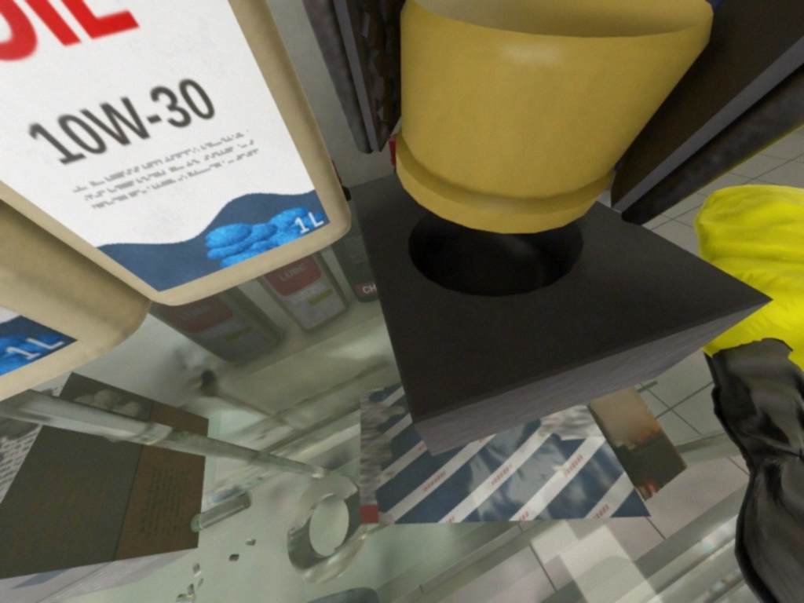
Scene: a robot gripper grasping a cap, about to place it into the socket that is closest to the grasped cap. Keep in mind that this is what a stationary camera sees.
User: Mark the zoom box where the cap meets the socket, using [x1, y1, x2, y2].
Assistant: [290, 0, 770, 480]
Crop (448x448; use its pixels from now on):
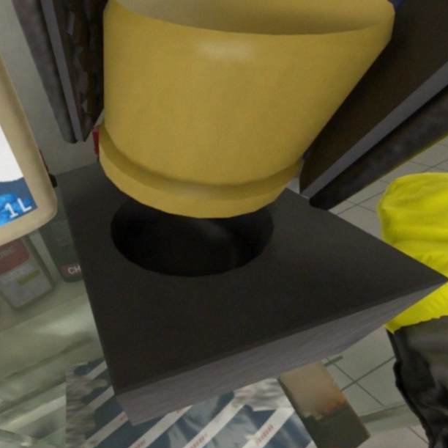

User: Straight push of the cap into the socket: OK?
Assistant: Not yet. Swing the cap's upper end 12° left and 7° farther from the camera, pivoting on its lower end. Then guide it straight in.
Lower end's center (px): [190, 151]
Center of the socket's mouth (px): [184, 219]
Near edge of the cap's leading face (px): [180, 215]
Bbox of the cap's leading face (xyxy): [99, 107, 289, 217]
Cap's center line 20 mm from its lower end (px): [227, 36]
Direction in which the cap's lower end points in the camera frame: [0.01, 0.50, 0.87]
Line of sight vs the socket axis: 54°
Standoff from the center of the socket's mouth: 20 mm
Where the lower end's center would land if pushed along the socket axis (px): [183, 218]
